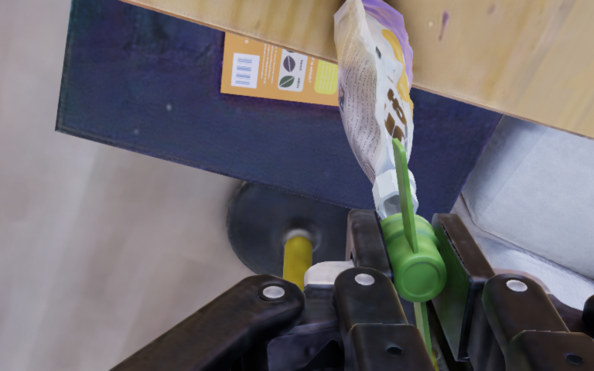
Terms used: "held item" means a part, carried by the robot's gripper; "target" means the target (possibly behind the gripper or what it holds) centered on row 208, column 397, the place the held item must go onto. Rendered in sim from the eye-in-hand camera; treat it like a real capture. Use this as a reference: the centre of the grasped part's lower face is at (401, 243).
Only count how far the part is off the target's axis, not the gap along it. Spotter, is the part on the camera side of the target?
Yes

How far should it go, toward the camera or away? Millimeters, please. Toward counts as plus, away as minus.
-4.1 mm

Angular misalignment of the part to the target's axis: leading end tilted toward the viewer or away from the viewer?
away

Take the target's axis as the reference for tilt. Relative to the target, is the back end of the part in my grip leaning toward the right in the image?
Yes
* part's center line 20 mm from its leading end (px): (421, 280)
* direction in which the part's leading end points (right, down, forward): [-0.09, -0.35, 0.93]
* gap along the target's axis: 21.6 mm
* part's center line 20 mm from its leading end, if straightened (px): (413, 294)
